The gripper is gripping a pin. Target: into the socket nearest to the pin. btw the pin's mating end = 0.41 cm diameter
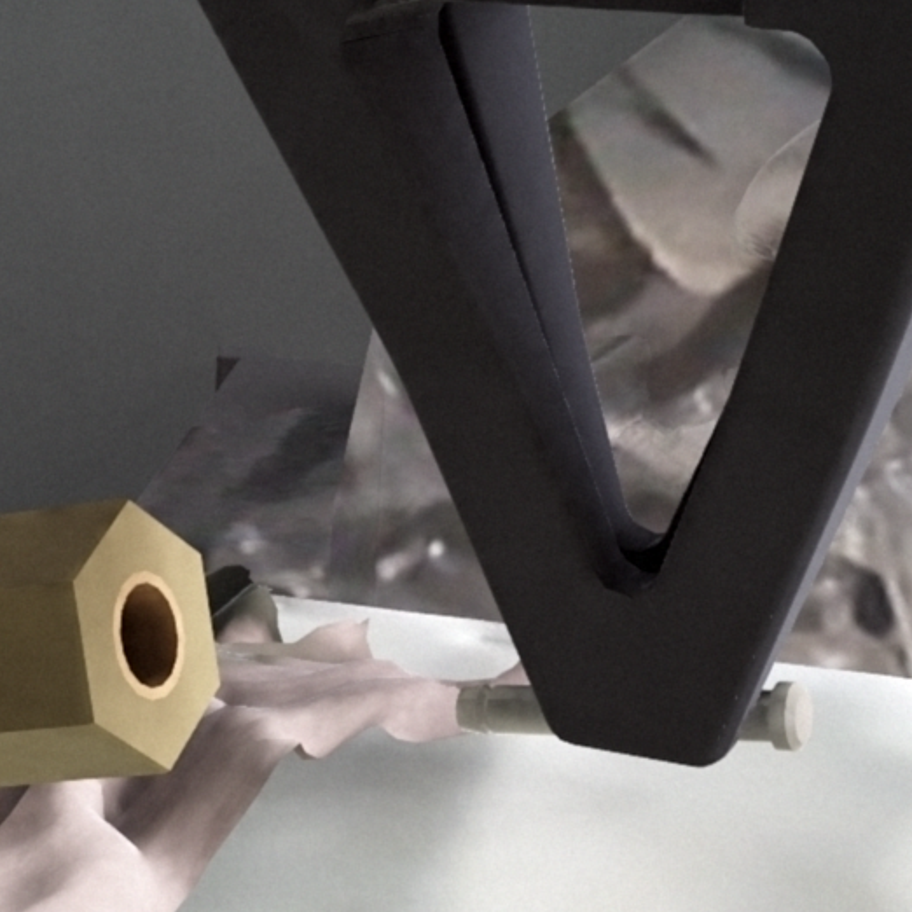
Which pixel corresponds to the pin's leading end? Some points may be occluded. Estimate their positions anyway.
(464, 708)

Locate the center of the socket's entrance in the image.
(149, 635)

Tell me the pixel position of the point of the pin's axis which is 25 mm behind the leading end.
(750, 715)

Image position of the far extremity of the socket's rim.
(178, 633)

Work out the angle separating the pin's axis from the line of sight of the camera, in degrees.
64°

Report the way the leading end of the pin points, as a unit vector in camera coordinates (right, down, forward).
[-0.88, 0.01, 0.47]

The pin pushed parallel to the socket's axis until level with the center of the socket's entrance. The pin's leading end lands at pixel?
(216, 731)

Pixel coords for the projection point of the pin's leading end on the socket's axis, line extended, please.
(403, 607)

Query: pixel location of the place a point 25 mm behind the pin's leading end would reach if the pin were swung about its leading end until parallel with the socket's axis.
(747, 683)

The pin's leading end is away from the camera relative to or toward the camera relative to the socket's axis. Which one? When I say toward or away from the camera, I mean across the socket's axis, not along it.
Away

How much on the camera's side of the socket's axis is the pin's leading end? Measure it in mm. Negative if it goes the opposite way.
-9

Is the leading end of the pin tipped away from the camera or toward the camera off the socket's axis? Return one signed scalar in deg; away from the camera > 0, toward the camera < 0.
0

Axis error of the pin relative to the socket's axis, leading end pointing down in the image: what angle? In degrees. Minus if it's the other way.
-6

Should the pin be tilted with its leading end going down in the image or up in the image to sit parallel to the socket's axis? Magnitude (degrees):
Down, 6°
